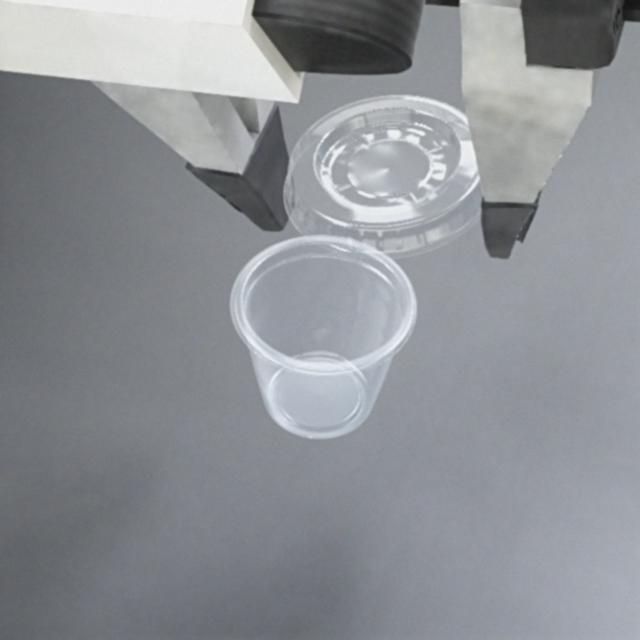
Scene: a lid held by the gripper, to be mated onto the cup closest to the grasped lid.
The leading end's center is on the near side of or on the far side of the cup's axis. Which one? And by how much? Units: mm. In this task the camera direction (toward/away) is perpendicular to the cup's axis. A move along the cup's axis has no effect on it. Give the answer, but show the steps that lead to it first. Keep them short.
Leading end at [390, 183], cup at [323, 300]
Gap along the axis ≈ 38.7 mm
Pushed straight on, it lands at [380, 301]
Its miss has a component of 3.0 px to the far side
Scale that way ≈ 3.19 px/mm
Offset = 3.0 / 3.19 = 0.9 mm
=> far side, 0.9 mm
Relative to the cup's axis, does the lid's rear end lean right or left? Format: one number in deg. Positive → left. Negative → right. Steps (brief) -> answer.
Leading end at [390, 183]
10 mm back along its center line: [386, 149]
If it were straight, that would be at [393, 150]
The difference has a component of 7.5 px left
At about 4.66 px/mm, that's 7.5 / 4.66 = 1.6 mm
Its rear end leans asin(1.6 / 10) = 9° that way, so its leading end points right
=> 9
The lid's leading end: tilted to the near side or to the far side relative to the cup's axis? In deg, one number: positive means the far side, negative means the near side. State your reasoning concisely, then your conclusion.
If it were straight, the lid would be seen about 45° from end-on
It's seen about 48° from end-on
Its rear end leans 48 - 45 = 3° to the far side, so its leading end points to the near side
=> -3
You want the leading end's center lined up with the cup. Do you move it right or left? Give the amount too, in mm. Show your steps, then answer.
Leading end at [390, 183], cup at [323, 300]
Gap along the axis ≈ 38.7 mm
Pushed straight on, it lands at [380, 301]
Its miss has a component of 56.5 px right
Scale that way ≈ 4.3 px/mm
Offset = 56.5 / 4.3 = 13.1 mm
=> left, 13.1 mm
